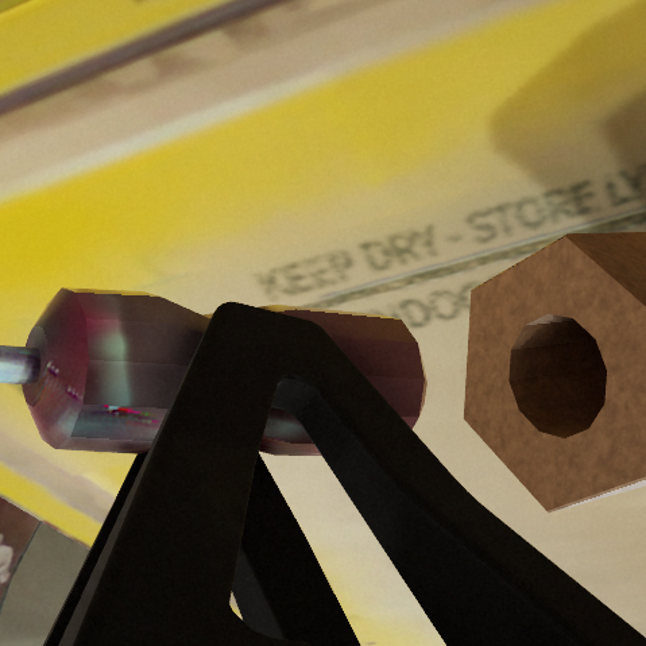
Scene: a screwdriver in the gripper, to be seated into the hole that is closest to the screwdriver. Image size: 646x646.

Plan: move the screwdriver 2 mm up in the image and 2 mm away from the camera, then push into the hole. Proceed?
Not yet. That move goes the wrong way. Tilt the screwdriver's tail end 9° down in the image and 6° toward the camera, pivoting on its leading end. Move the screwdriver 2 mm down in the image and 2 mm away from the camera. Then slide it straight in.
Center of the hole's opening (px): (555, 375)
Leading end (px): (402, 385)
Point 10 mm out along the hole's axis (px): (518, 381)
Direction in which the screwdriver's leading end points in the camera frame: [0.82, 0.09, 0.56]
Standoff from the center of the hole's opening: 38 mm
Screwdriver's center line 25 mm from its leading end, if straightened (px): (268, 405)
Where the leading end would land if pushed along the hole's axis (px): (561, 363)
